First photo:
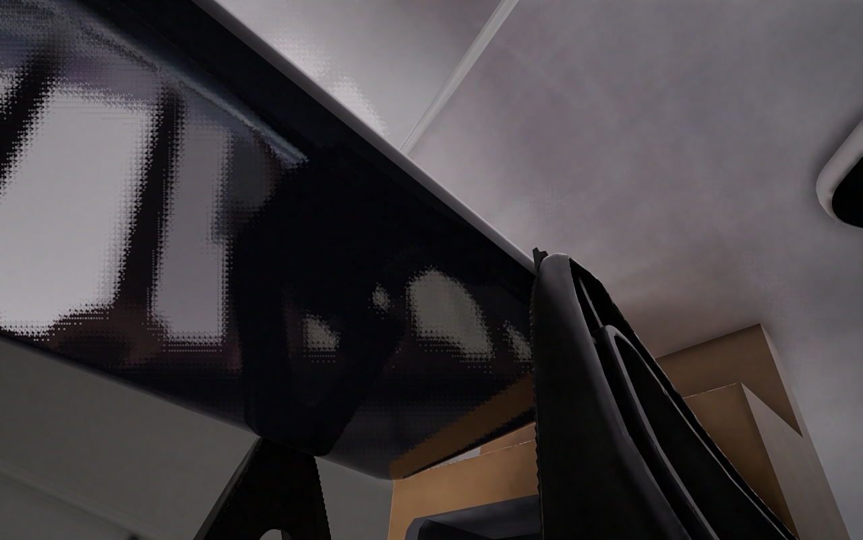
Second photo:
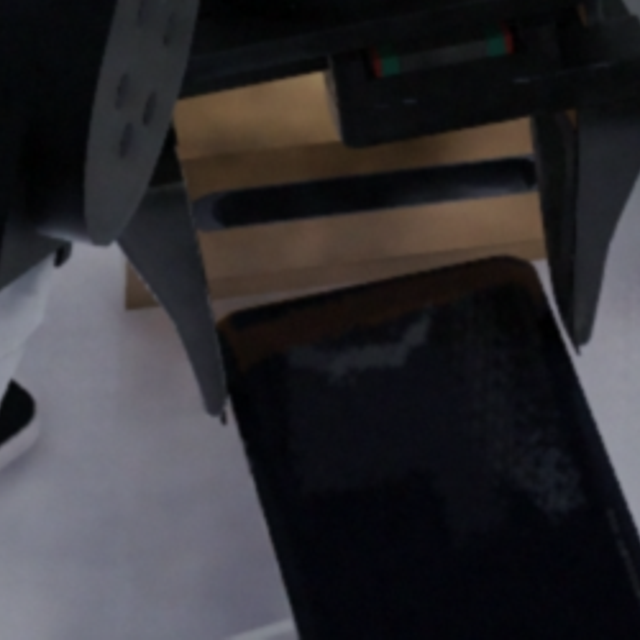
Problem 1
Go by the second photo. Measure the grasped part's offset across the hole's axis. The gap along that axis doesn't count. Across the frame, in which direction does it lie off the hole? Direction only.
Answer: left
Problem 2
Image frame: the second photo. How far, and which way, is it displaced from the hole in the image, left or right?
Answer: 10 mm left
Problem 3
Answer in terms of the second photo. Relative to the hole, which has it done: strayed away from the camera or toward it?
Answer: away
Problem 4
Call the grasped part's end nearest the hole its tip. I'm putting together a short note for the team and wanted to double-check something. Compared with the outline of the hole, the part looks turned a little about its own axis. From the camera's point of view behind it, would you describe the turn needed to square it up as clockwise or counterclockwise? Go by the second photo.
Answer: Clockwise
